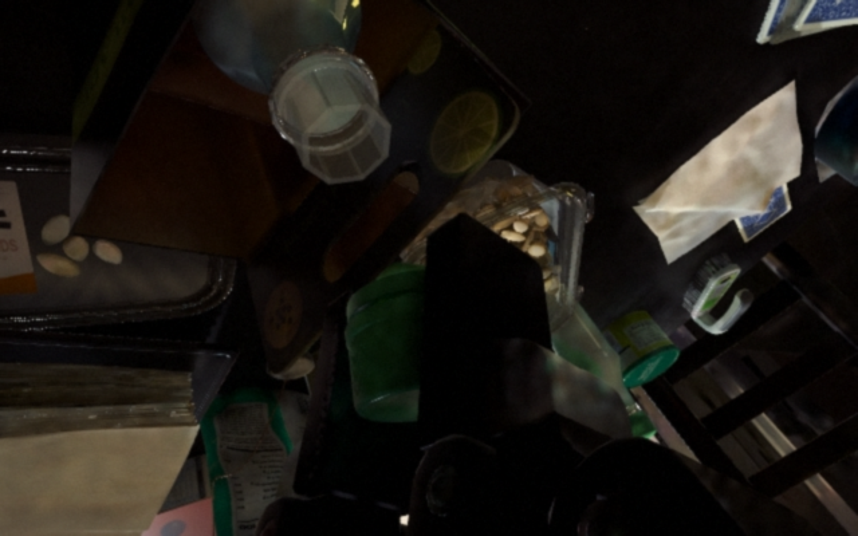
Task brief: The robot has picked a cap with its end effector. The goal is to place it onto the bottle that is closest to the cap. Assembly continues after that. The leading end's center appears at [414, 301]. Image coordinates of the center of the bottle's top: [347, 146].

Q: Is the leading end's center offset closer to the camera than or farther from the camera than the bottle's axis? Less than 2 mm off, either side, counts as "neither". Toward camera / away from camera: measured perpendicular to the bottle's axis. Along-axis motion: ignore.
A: Farther
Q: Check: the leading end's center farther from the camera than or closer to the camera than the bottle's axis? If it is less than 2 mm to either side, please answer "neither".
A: Farther
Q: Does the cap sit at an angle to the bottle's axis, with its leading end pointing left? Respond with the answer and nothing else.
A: No
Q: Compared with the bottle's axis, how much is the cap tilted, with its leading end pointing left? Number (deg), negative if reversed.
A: -16
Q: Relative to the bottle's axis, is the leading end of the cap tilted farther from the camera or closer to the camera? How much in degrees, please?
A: Closer, 8 deg
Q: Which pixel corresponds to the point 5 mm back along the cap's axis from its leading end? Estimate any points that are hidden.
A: [418, 326]
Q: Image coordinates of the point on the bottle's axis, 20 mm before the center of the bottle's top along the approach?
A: [377, 204]
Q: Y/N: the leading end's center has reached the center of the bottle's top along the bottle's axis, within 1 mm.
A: No
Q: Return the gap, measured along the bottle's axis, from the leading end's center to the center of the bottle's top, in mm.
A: 38.7 mm
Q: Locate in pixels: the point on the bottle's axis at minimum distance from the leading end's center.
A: [412, 273]
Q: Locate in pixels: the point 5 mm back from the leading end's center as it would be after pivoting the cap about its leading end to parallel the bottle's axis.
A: [425, 322]
